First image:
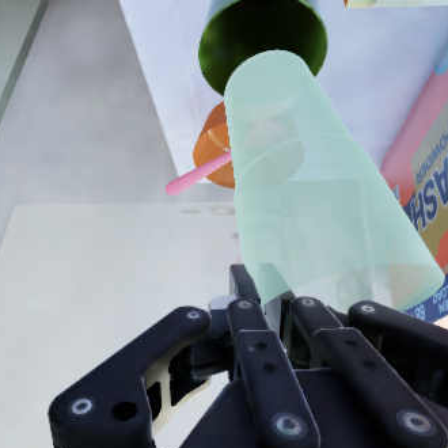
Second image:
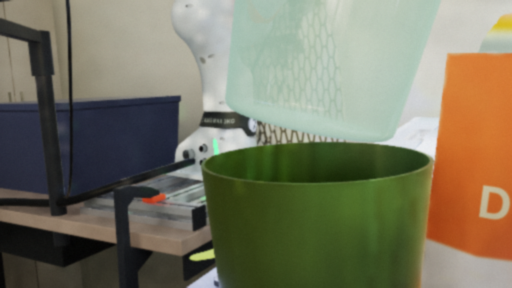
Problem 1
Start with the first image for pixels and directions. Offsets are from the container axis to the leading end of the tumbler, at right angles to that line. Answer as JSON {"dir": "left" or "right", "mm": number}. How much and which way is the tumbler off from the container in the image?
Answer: {"dir": "right", "mm": 3.2}
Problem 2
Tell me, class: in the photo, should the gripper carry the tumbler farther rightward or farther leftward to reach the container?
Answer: It should carry it farther leftward.
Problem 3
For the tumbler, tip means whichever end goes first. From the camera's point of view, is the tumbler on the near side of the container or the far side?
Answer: The far side.
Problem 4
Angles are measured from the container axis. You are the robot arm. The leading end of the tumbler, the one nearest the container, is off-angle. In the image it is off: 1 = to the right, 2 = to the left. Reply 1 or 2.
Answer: 2
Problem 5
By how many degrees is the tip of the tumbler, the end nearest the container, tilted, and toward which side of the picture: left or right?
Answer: 13.3° to the left
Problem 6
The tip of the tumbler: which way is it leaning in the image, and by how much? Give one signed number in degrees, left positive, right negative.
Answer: 13.3°
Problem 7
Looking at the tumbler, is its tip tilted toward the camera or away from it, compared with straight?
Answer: away
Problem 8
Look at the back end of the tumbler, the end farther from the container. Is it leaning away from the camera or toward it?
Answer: Toward it
